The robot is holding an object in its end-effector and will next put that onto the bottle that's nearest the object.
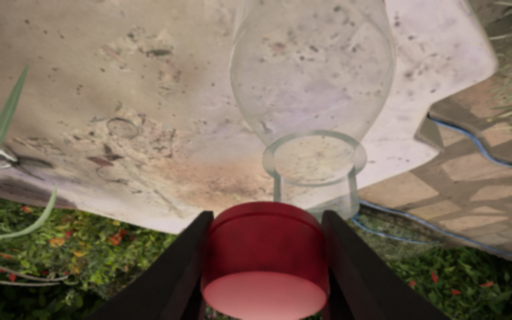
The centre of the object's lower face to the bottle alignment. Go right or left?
Right
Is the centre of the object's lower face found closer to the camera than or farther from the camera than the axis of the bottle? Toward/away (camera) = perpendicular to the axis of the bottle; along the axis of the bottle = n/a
Closer
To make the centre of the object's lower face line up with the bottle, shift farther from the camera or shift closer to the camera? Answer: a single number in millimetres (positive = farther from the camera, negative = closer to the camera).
1.4
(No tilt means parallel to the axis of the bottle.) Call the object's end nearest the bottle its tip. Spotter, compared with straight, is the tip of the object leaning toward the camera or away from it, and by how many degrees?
Away from the camera, 14°
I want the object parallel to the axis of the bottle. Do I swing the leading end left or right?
Right
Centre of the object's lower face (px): [266, 236]
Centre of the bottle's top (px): [315, 209]
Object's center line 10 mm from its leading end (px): [265, 269]
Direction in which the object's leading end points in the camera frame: [0.05, -0.70, 0.72]
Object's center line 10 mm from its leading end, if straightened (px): [264, 273]
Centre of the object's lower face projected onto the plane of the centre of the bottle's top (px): [267, 206]
